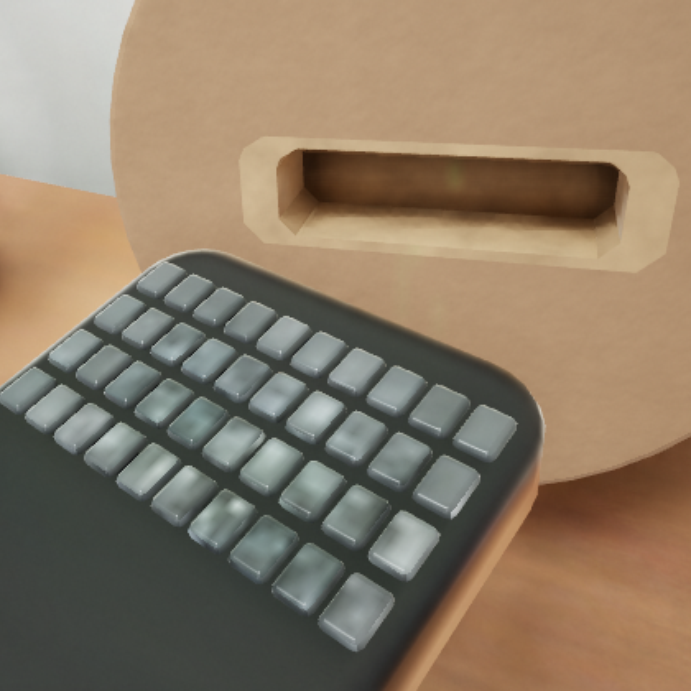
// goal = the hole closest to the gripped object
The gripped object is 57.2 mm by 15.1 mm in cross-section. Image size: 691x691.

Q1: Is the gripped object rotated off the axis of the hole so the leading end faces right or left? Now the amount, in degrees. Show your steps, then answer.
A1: Leading end at (355, 332)
50 mm back along its center line: (57, 648)
If it were straight, that would be at (216, 661)
The difference has a component of 176.0 px left
At about 11.51 px/mm, that's 176.0 / 11.51 = 15.3 mm
Its rear end leans asin(15.3 / 50) = 18° that way, so its leading end points right
So: 18 degrees right

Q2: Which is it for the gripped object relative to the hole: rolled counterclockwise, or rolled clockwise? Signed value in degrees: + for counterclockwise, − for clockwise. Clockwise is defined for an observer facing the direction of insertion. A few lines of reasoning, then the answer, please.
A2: Across its leading end, its midline runs from (216, 271) to (536, 411)
Matched to the hole, that would run from (217, 275) to (536, 406)
So it's rolled about 2° clockwise
So: -2

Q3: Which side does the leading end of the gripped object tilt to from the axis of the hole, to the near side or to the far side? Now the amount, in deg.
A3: 21 degrees to the near side

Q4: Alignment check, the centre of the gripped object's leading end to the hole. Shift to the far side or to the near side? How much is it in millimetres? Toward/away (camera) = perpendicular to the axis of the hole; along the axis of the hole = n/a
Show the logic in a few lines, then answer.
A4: Leading end at (355, 332), hole at (440, 202)
Gap along the axis ≈ 43.8 mm
Pushed straight in, it lands at (408, 206)
Its miss has a component of 14.7 px to the far side
Scale that way ≈ 5.4 px/mm
Offset = 14.7 / 5.4 = 2.7 mm
So: 2.7 mm to the near side
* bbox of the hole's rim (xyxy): [277, 149, 629, 257]
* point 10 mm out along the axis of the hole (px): (433, 224)
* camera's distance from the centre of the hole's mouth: 14.1 cm
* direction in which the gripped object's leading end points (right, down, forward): [0.62, -0.58, 0.52]
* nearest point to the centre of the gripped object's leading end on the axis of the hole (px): (398, 329)
